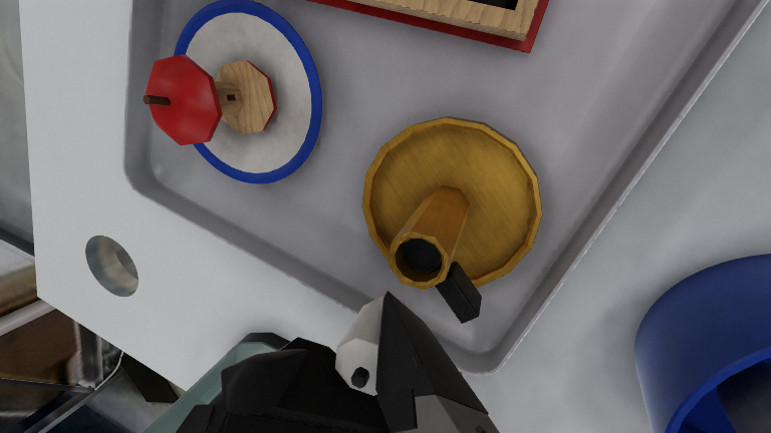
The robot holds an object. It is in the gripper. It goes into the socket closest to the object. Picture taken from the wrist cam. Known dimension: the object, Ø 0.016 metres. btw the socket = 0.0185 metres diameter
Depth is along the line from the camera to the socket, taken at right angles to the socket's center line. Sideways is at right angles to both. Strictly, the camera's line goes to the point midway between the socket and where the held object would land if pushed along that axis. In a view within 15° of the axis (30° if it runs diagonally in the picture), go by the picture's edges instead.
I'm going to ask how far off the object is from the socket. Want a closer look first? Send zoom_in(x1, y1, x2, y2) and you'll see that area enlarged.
zoom_in(290, 203, 520, 433)
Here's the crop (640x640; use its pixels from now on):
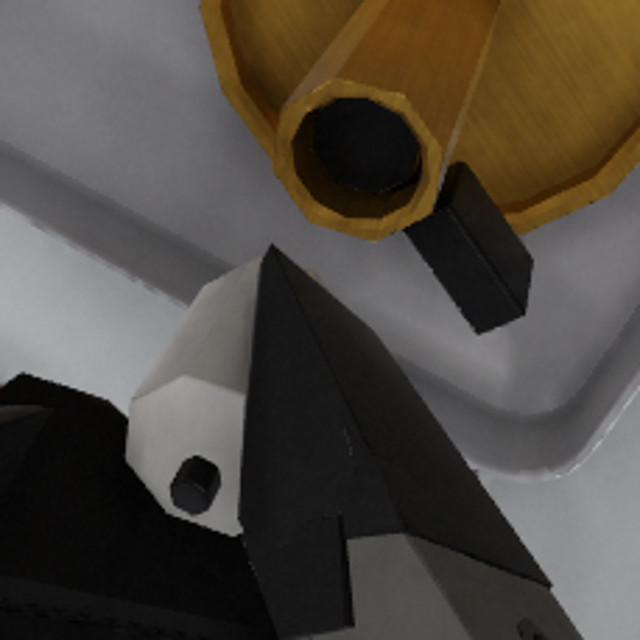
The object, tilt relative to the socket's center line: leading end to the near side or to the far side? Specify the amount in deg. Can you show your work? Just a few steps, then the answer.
If it were straight, the object would be seen about 39° from end-on
It's seen about 38° from end-on
Its rear end leans 39 - 38 = 1° to the near side, so its leading end points to the far side
=> far side, 1°
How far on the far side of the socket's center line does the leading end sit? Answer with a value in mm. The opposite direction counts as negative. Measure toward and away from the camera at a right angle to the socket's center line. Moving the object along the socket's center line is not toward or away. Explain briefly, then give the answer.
Leading end at (279, 316), socket at (354, 162)
Gap along the axis ≈ 33.8 mm
Pushed straight in, it lands at (353, 176)
Its miss has a component of 13.2 px to the far side
Scale that way ≈ 6.37 px/mm
Offset = 13.2 / 6.37 = 2.1 mm
=> 2.1
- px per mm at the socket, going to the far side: 6.4
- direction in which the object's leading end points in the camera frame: [0.29, -0.32, 0.90]
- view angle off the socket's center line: 29°
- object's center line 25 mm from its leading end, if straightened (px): (192, 481)
